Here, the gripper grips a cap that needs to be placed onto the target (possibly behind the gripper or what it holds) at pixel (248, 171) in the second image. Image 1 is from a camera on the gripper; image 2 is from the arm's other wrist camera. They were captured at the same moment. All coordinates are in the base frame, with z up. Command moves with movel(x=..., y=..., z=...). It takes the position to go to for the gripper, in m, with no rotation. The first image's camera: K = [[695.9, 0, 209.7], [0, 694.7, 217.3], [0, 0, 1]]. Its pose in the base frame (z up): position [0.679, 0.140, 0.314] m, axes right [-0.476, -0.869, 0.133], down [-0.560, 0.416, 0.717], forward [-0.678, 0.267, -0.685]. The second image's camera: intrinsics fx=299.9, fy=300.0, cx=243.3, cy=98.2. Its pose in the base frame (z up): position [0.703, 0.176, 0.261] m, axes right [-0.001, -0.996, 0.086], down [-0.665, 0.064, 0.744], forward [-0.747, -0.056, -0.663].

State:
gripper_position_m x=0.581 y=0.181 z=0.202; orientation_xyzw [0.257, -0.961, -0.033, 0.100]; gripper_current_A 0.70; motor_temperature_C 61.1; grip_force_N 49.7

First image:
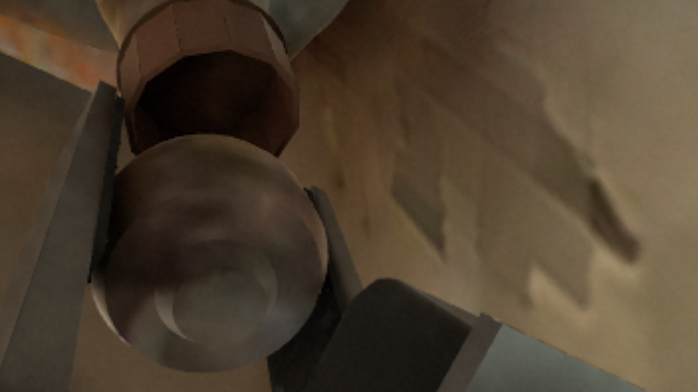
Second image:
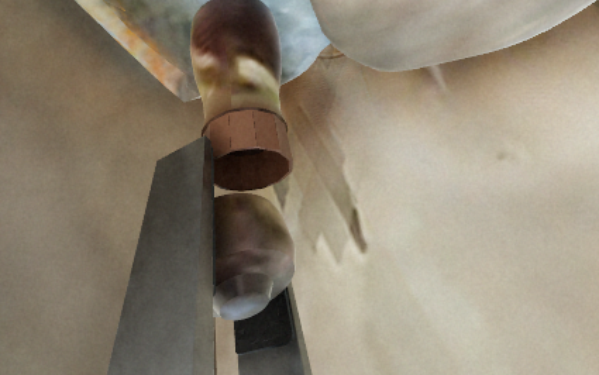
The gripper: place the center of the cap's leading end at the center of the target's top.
movel(x=0.588, y=0.171, z=0.182)
